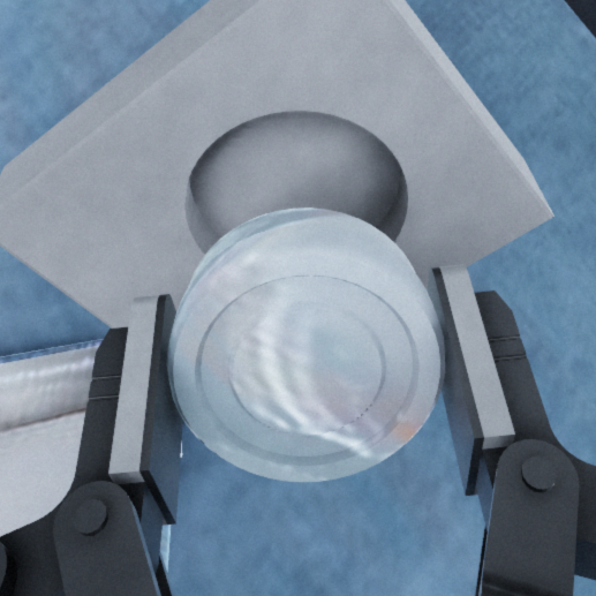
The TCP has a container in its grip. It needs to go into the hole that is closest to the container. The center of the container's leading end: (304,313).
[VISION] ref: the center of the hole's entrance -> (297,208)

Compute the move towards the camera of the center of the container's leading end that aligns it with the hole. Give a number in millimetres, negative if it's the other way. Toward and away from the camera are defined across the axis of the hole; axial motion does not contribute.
0.5
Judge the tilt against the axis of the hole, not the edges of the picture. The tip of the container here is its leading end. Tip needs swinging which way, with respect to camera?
Toward the camera.
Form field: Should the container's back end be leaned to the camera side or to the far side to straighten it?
The back end should be leaned 14° to the far side.
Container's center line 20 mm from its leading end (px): (307,368)
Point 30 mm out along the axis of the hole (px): (301,289)
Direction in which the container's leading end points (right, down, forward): [-0.03, -0.33, 0.94]
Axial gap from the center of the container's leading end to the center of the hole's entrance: 37.2 mm
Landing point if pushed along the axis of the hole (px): (298,209)
